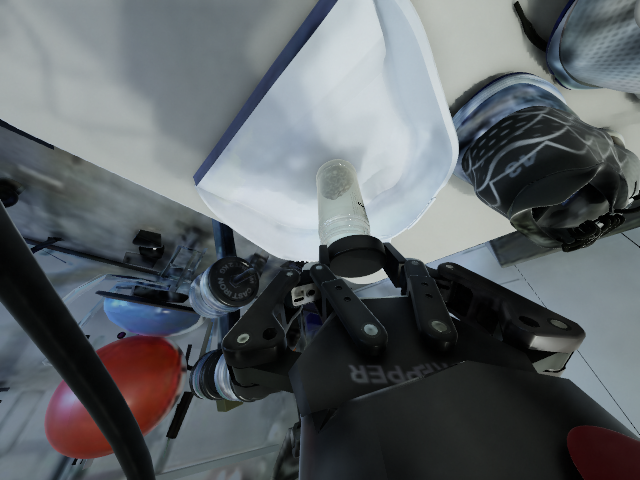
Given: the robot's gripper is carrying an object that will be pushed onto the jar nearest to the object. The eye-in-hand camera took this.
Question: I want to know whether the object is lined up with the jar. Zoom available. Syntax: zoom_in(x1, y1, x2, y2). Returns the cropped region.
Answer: zoom_in(310, 200, 420, 310)
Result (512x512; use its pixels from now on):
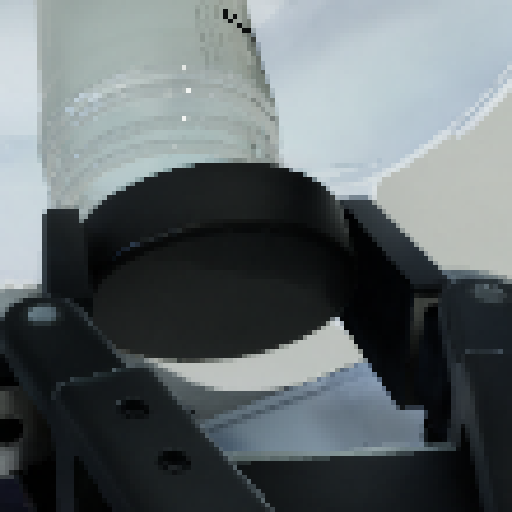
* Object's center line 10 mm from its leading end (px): (214, 289)
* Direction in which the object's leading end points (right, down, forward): [-0.03, -0.80, 0.60]
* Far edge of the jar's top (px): (179, 273)
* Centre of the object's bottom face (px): (206, 242)

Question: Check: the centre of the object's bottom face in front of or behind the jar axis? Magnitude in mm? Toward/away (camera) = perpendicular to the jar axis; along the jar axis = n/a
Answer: Behind, 2.3 mm

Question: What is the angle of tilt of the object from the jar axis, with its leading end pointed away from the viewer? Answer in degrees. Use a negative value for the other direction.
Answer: 0
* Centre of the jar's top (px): (168, 216)
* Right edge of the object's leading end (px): (343, 223)
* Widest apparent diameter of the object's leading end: 273 px
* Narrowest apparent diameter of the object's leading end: 144 px
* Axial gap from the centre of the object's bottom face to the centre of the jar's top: 5.5 mm
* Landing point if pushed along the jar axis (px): (202, 218)
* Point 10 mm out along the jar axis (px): (175, 261)

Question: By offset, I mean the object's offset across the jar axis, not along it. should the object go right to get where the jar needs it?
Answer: no

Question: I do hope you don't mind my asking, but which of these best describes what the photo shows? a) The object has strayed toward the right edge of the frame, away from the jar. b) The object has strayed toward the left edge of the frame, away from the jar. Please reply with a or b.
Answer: a
